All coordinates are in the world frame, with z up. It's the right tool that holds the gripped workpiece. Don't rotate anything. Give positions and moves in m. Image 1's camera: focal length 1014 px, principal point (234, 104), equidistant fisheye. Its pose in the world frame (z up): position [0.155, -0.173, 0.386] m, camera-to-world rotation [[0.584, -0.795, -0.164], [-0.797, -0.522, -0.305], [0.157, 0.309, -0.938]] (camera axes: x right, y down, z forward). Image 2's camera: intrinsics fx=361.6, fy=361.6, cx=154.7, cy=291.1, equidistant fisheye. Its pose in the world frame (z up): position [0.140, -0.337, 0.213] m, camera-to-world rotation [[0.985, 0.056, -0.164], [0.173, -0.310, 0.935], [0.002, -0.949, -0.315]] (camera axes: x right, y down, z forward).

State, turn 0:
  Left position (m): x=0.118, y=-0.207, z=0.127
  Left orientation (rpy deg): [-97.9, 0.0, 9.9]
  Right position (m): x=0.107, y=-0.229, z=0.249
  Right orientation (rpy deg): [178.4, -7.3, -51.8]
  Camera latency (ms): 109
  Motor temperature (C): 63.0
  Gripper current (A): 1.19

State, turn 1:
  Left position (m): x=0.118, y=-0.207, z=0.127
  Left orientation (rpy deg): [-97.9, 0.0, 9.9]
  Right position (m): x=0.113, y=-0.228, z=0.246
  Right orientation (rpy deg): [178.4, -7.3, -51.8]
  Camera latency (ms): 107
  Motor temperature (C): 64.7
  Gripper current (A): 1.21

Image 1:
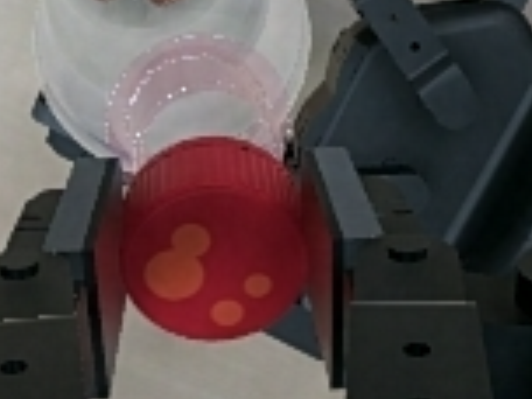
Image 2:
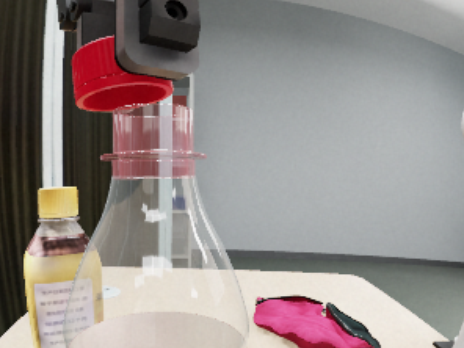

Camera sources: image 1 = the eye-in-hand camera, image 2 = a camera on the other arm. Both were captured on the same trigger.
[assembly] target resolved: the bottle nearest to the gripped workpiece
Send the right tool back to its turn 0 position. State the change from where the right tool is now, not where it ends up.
x=-0.006, y=-0.001, z=0.003

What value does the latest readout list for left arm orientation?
[-97.9, 0.0, 9.9]
